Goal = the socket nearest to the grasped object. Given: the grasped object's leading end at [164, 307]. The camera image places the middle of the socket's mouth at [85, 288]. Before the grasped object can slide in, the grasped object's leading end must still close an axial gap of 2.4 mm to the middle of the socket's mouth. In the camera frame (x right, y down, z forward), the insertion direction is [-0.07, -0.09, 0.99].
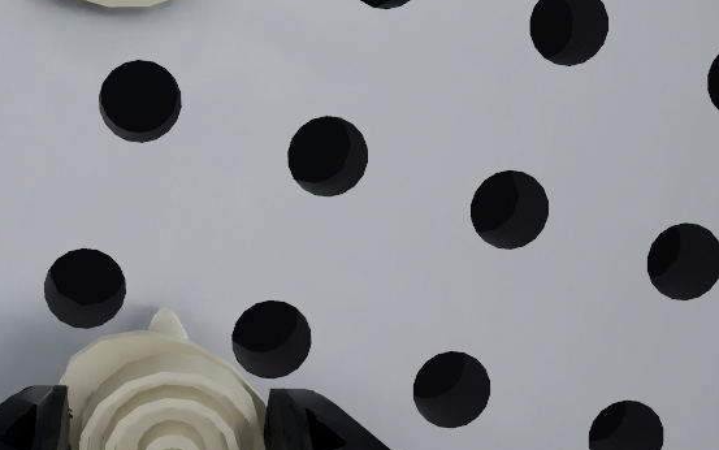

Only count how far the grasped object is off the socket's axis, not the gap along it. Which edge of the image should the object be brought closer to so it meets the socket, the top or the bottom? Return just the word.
top
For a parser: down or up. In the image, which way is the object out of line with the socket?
down
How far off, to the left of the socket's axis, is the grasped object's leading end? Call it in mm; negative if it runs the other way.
-9.8
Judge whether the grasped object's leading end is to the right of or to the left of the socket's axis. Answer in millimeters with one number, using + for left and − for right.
-9.8
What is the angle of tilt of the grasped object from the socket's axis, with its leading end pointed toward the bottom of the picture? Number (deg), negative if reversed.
-5
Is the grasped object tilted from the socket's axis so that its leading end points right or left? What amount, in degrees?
right, 1 deg
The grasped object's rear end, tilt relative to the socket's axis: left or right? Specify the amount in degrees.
left, 1 deg
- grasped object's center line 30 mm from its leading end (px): [169, 418]
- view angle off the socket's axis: 15 deg
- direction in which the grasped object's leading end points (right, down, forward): [-0.05, -0.19, 0.98]
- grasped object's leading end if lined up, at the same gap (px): [84, 293]
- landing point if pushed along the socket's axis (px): [163, 302]
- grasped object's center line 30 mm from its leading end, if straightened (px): [175, 391]
